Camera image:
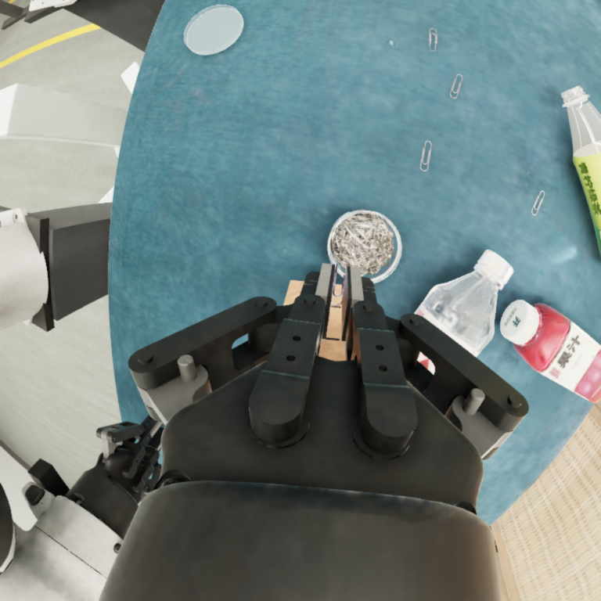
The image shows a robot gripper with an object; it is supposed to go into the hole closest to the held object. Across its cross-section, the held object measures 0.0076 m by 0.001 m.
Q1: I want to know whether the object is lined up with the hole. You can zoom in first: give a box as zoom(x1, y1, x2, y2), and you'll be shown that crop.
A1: zoom(270, 240, 390, 360)
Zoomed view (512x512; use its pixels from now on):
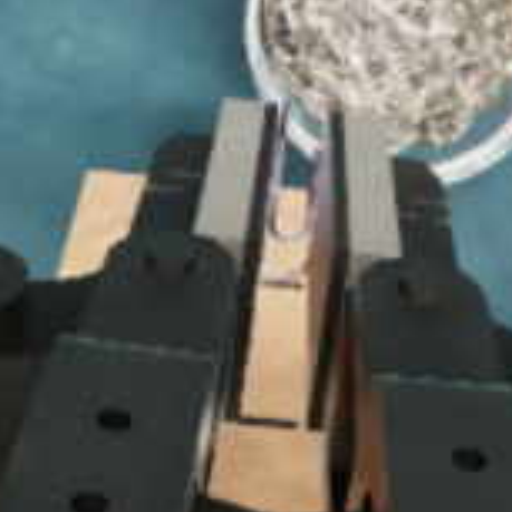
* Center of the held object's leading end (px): (281, 278)
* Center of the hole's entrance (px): (267, 422)
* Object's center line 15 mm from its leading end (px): (294, 185)
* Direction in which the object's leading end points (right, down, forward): [-0.04, 0.80, 0.60]
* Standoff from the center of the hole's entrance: 26.2 mm
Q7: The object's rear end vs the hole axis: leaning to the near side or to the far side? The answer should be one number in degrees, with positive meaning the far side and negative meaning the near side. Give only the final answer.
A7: -1
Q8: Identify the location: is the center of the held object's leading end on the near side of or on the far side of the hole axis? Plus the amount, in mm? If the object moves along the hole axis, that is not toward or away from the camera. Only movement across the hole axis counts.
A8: 0.0 mm
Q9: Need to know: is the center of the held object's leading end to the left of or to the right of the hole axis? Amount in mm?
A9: Left, 0.5 mm
